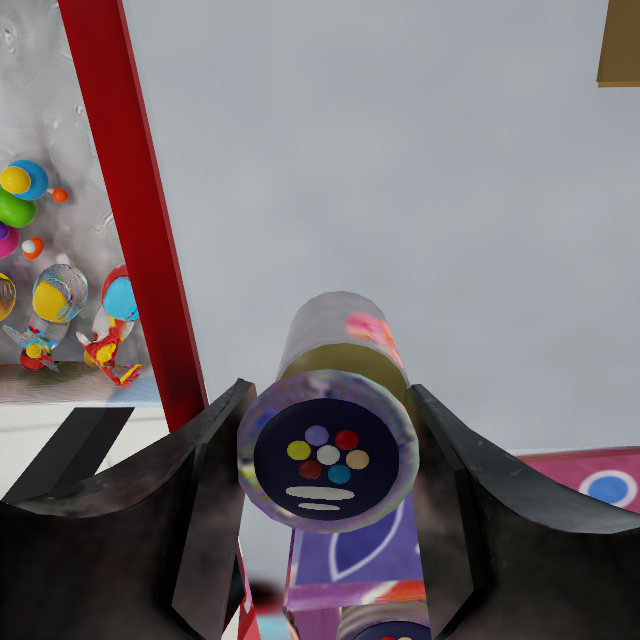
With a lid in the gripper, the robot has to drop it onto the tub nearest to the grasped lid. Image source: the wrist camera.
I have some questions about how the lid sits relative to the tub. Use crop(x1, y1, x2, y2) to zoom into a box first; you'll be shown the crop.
crop(170, 320, 410, 560)
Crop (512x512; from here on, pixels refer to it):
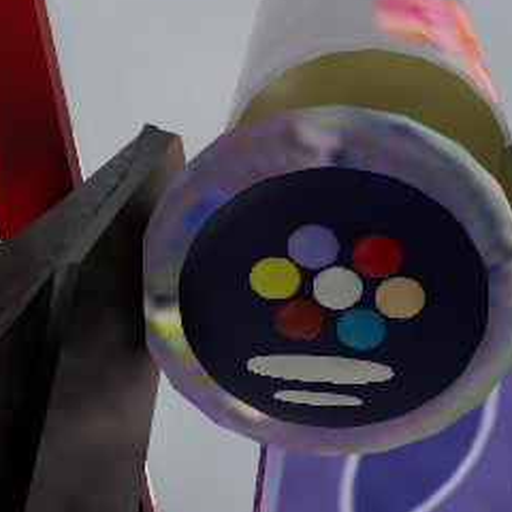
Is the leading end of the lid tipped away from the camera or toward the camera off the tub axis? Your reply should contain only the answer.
away
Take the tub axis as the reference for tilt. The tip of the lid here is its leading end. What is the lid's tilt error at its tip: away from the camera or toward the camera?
The tip is off by 4° away from the camera.
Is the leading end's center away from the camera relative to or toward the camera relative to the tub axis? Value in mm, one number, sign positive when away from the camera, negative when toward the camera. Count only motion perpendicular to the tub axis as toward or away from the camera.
-2
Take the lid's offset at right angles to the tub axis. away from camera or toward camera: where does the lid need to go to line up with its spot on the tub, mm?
away from camera, 2 mm
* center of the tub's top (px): (366, 174)
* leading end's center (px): (333, 277)
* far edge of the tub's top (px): (367, 251)
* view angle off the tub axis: 35°
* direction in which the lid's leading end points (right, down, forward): [0.02, -0.36, 0.93]
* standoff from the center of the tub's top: 25 mm
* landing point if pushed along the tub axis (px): (334, 163)
